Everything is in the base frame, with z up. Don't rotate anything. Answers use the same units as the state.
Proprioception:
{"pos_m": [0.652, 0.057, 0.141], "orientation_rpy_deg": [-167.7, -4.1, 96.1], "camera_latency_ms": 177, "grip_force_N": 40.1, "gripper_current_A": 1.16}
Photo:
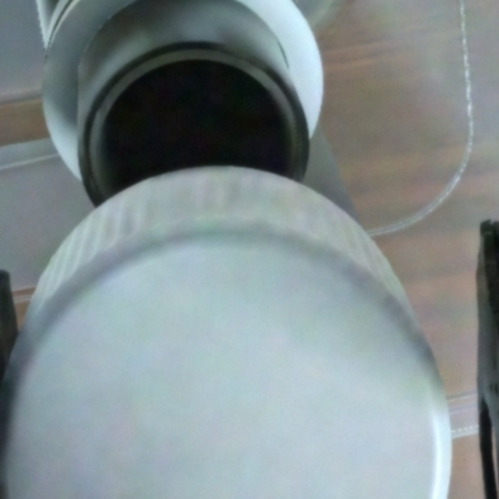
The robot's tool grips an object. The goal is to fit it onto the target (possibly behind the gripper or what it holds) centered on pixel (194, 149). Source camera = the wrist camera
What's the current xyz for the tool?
[0.652, 0.057, 0.141]
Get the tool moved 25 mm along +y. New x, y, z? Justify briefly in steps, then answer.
Now at [0.652, 0.057, 0.141]
Move by [0.000, 0.025, 0.000]
x: 0.652 + 0.000 = 0.652
y: 0.057 + 0.025 = 0.082
z: 0.141 + 0.000 = 0.141
Final answer: [0.652, 0.082, 0.141]
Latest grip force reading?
40.1 N
